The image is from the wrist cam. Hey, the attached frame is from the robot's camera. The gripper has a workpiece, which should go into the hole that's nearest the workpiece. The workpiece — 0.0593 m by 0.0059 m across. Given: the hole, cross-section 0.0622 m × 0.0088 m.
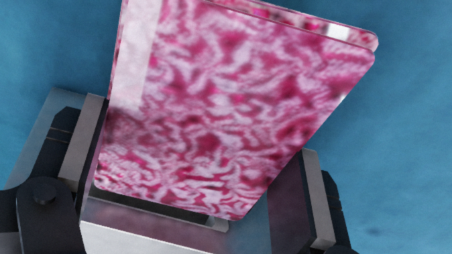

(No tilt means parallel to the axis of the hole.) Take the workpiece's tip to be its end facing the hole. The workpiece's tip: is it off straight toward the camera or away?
Away, by 6°.
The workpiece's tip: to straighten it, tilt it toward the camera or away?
Toward, by 6°.
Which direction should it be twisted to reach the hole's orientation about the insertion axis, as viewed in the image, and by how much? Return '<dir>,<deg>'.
clockwise,2
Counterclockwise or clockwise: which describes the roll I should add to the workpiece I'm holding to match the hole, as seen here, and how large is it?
Clockwise, 2°.
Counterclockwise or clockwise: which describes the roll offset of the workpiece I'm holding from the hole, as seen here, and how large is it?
Counterclockwise, 2°.
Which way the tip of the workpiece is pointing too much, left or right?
It points too much to the left.
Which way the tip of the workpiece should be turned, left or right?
It should be turned to the right.
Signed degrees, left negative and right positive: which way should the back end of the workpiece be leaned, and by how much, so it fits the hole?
-2°
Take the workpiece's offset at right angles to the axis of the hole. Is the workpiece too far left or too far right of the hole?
right
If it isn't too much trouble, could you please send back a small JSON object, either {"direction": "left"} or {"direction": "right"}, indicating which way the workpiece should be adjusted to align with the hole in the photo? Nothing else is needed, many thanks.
{"direction": "left"}
